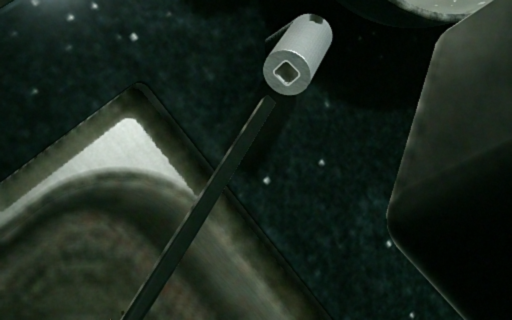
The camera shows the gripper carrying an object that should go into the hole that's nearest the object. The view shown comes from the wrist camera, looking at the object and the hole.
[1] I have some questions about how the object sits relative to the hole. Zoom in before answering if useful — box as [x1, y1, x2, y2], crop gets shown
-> [220, 10, 360, 150]
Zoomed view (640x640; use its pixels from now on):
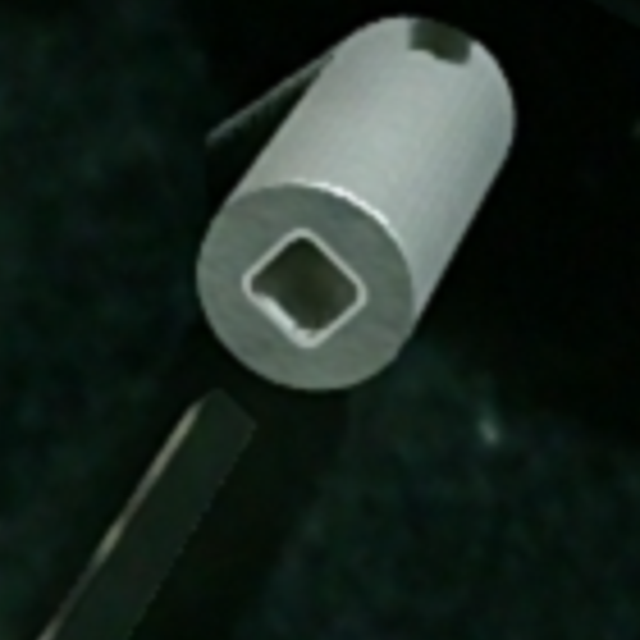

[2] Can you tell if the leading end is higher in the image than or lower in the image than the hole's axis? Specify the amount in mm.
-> Higher, 3.3 mm

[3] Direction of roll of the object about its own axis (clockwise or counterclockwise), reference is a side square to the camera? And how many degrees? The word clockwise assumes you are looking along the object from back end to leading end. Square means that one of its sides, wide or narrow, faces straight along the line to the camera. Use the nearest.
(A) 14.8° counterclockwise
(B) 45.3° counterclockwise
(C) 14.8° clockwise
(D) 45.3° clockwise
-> C
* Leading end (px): (222, 417)
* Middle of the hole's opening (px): (304, 289)
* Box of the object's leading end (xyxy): [183, 380, 262, 453]
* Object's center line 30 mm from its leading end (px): (127, 568)
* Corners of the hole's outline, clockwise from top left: (243, 284), (301, 230), (365, 294), (306, 346)
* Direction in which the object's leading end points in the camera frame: [0.30, -0.54, 0.79]
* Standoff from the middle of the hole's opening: 36.3 mm
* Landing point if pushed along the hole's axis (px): (320, 263)
